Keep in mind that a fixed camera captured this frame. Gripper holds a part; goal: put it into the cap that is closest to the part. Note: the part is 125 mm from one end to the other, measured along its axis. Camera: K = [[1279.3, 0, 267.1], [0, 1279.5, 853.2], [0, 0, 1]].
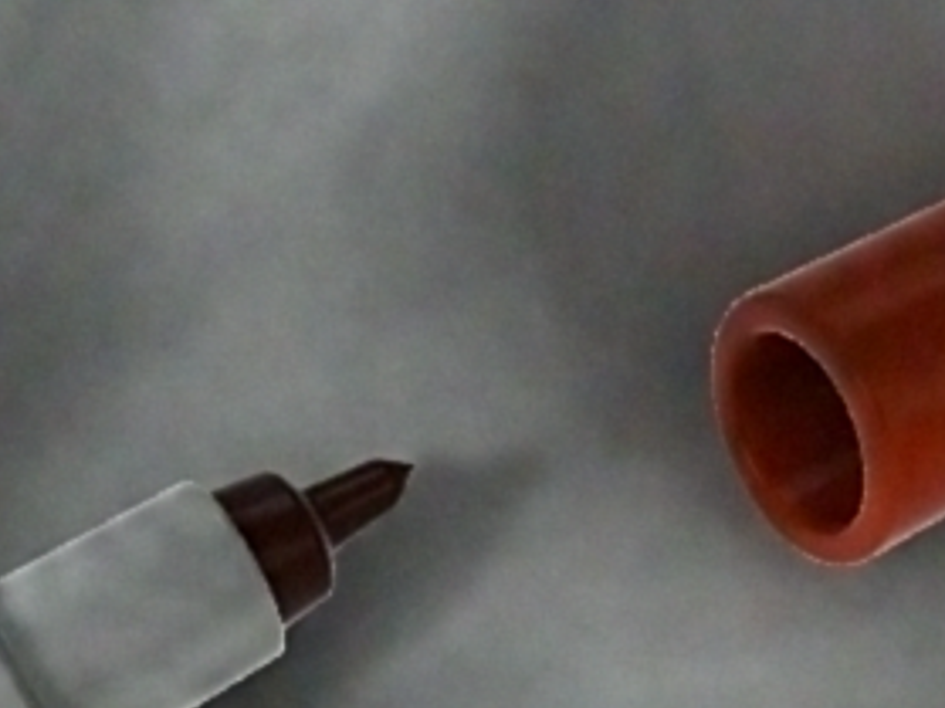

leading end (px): (415, 464)
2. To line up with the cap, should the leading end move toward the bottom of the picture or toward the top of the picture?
down
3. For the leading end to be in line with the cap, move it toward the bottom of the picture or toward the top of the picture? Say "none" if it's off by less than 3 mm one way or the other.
down
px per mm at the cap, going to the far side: 9.1
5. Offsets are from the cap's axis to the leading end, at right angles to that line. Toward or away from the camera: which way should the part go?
Toward the camera
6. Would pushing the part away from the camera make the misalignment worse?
Yes
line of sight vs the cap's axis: 63°
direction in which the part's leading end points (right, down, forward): [0.85, -0.51, 0.11]
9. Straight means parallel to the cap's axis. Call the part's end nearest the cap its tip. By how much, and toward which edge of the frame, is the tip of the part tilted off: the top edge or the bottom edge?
3° toward the top edge
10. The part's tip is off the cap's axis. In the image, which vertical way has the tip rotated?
Up
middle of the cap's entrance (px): (790, 437)
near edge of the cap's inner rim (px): (845, 416)
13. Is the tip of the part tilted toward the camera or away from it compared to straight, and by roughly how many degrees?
Away from the camera, 6°
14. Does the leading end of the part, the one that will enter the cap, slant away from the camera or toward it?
away
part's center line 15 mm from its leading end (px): (192, 592)
